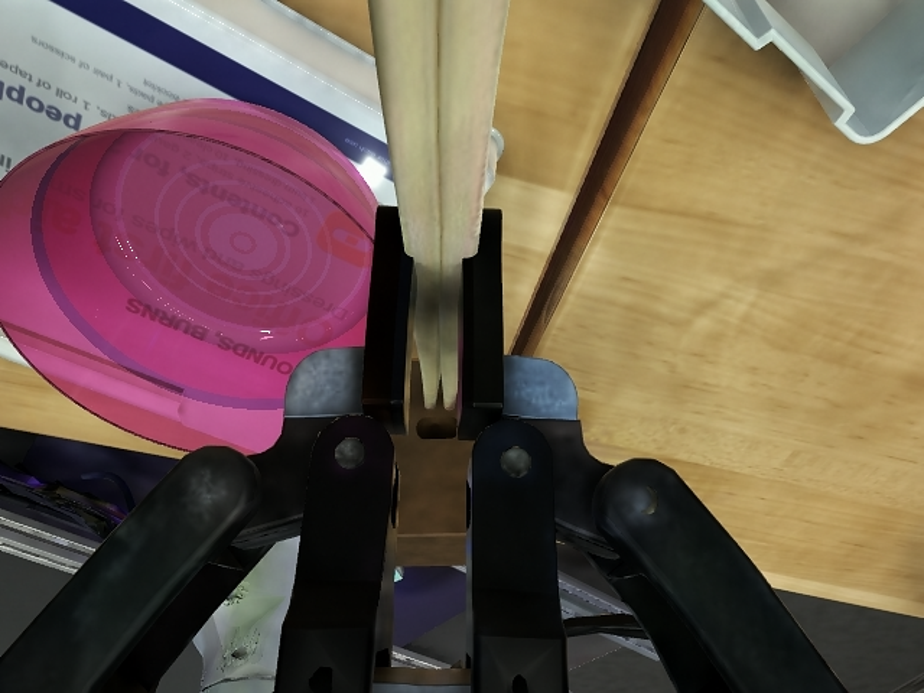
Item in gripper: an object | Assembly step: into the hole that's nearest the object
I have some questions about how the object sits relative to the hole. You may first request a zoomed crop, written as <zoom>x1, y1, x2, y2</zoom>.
<zoom>360, 310, 520, 470</zoom>
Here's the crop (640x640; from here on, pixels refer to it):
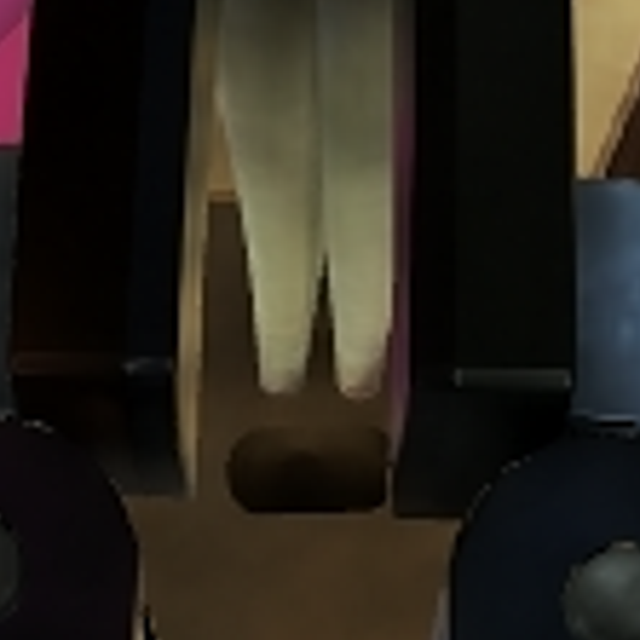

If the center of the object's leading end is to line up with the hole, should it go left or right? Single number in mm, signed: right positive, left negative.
-1.9

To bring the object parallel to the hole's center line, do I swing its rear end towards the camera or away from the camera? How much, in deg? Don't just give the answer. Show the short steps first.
If it were straight, the object would be seen about 29° from end-on
It's seen about 11° from end-on
Its rear end leans 29 - 11 = 18° towards the camera, so its leading end points away from the camera
Answer: Away, 18°

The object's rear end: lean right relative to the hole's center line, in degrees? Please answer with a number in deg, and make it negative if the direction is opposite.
2

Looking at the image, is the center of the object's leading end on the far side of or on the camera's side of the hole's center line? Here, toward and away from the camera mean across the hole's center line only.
Far side

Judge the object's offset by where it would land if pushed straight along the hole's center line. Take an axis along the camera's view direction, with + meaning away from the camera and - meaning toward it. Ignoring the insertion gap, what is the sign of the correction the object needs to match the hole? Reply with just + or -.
-
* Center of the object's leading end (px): [320, 381]
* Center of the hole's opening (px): [312, 469]
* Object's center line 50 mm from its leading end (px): [323, 244]
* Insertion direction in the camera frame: [0.04, 0.55, 0.84]
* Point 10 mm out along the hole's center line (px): [303, 416]
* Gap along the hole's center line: 1.6 mm
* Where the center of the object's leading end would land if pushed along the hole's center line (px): [322, 390]
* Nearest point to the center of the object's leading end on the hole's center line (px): [311, 461]
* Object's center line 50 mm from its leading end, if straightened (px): [272, 58]
